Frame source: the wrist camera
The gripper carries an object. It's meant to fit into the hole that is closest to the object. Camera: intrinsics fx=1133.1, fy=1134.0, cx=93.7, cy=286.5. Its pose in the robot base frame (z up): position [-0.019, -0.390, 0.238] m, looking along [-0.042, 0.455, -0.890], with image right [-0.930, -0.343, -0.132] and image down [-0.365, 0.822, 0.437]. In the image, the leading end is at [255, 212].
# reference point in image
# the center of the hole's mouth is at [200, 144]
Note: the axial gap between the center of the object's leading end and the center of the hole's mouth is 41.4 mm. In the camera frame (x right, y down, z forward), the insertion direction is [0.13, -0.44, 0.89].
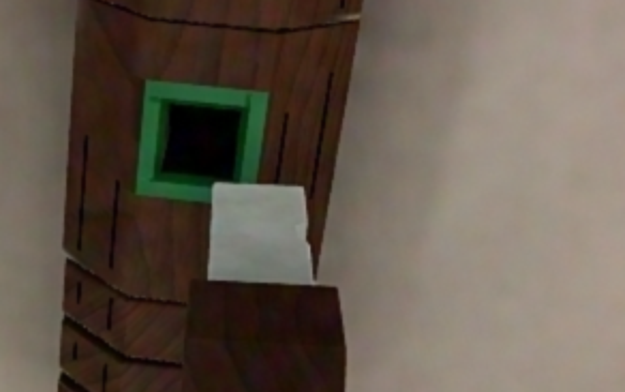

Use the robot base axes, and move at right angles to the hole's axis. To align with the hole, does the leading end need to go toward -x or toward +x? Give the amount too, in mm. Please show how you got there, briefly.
Move to the right ≈ -9.3 mm, along [-0.95, -0.32, 0.00]
Move away from the viewer ≈ 5.0 mm, along [-0.32, 0.95, 0.00]
x: -9.3 × -0.95 + 5.0 × -0.32 = 7.2 mm
Answer: 7.2 mm +x
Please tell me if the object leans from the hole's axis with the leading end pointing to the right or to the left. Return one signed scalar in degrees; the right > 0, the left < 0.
-1
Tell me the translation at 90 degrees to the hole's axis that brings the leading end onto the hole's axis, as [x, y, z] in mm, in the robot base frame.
[7.2, 7.7, 0.0]
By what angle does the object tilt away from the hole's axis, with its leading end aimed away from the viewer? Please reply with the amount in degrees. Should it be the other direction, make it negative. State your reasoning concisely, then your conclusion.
If it were straight, the object would be seen about 22° from end-on
It's seen about 27° from end-on
Its rear end leans 27 - 22 = 5° away from the viewer, so its leading end points toward the viewer
Answer: -5
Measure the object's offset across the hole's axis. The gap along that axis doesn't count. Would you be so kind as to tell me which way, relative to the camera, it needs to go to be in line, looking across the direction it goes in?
Away from the camera
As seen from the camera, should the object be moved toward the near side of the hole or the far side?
far
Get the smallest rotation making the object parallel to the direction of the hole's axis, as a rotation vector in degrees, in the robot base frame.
[4, 3, 0]
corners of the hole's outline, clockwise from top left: [163, 101], [246, 110], [235, 187], [155, 178]
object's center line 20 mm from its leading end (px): [256, 286]
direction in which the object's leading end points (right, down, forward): [0.11, -0.51, 0.85]
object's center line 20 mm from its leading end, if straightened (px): [254, 274]
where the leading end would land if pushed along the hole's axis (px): [256, 120]
